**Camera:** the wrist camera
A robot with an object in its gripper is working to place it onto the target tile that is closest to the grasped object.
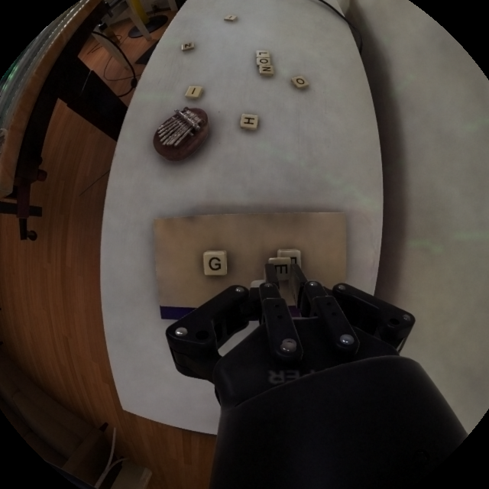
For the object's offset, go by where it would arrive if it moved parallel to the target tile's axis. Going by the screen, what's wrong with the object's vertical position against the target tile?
It's low

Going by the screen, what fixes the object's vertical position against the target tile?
Bring it higher

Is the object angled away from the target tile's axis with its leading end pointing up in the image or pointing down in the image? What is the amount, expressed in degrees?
Can't tell exactly from this view: somewhere between 20 degrees up and 21 degrees down. I'd look again from closer, or from another side.

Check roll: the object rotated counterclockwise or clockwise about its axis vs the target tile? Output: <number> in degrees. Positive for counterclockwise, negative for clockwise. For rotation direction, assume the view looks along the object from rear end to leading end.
1

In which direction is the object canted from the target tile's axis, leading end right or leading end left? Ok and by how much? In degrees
Unclear from this view: probably between 22 degrees left and 21 degrees right. A closer look or another angle would help.

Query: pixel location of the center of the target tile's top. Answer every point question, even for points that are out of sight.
[290, 261]

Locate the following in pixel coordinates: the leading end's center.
[279, 268]

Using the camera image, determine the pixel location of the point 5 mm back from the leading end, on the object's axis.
[280, 269]

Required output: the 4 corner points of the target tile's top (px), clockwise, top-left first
[279, 251], [300, 250], [301, 271], [279, 272]

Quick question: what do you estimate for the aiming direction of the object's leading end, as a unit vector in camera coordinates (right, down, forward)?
[0.03, -0.04, 1.00]

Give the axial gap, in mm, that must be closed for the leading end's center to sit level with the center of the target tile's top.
Hard to tell when looking along the axis: about 0 to 10 mm. A look from the side would help.

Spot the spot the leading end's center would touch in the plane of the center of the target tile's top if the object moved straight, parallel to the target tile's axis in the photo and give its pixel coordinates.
[279, 268]

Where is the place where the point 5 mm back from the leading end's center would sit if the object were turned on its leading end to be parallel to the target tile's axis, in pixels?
[280, 269]
